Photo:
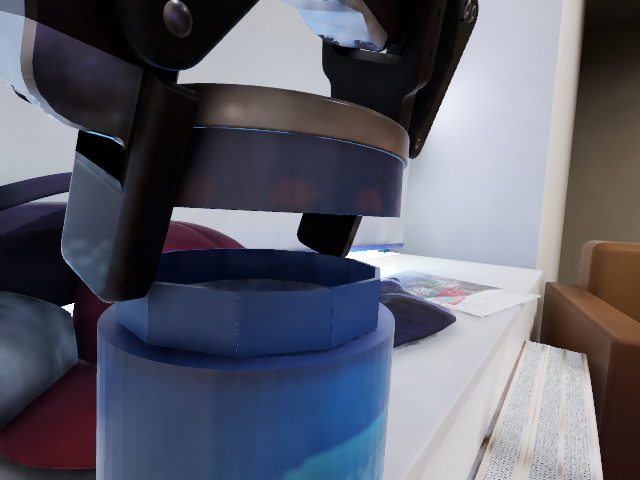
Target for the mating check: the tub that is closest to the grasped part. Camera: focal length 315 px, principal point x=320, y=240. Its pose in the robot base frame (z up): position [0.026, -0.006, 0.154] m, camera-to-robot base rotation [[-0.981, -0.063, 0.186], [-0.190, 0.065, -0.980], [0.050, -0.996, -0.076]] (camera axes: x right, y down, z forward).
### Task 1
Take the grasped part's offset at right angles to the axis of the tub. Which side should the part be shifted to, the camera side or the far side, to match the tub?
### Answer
The camera side, 3.1 mm.

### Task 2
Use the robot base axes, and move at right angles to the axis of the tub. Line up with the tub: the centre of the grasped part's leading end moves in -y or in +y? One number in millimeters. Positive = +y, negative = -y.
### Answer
3.1

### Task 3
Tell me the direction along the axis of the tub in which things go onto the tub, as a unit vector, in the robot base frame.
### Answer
[0.00, 0.00, -1.00]

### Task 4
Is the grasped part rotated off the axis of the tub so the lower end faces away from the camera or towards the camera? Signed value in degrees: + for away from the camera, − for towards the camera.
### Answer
0

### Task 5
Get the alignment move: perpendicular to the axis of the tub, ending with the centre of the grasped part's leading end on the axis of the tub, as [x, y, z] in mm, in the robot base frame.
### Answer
[-0.6, 3.1, 0.0]

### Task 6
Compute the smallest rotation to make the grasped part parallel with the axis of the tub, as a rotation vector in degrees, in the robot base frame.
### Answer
[0, 0, 0]

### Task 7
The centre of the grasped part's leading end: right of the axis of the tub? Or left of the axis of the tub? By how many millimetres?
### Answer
0.5 mm right
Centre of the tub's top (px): x=262, y=261
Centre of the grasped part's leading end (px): x=265, y=211
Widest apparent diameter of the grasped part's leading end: 292 px
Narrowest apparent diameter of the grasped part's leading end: 2 px
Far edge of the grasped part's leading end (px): x=265, y=211
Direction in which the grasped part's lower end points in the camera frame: [-0.05, 1.00, 0.08]
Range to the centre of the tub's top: 8.8 cm
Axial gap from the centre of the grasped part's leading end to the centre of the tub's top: 13.7 mm
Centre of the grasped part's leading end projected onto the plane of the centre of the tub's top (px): x=264, y=259
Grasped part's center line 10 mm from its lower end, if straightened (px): x=267, y=175
